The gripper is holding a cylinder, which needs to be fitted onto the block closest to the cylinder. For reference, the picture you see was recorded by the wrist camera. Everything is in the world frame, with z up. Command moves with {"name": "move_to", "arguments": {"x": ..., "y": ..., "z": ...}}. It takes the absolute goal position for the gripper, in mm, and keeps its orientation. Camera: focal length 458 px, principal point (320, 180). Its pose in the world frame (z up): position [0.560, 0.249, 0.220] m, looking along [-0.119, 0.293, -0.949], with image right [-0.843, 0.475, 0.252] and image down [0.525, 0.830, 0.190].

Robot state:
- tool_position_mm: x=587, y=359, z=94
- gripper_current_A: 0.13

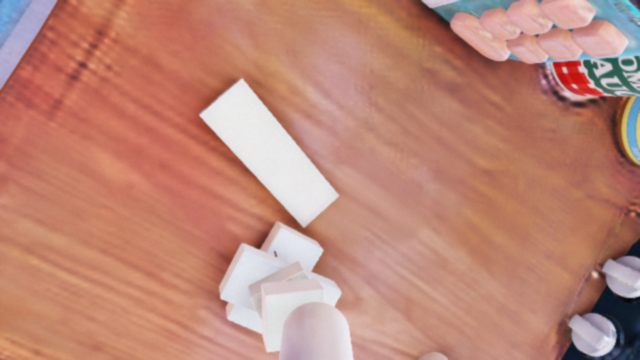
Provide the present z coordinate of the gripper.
94 mm

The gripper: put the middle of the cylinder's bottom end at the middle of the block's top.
{"name": "move_to", "arguments": {"x": 593, "y": 358, "z": 79}}
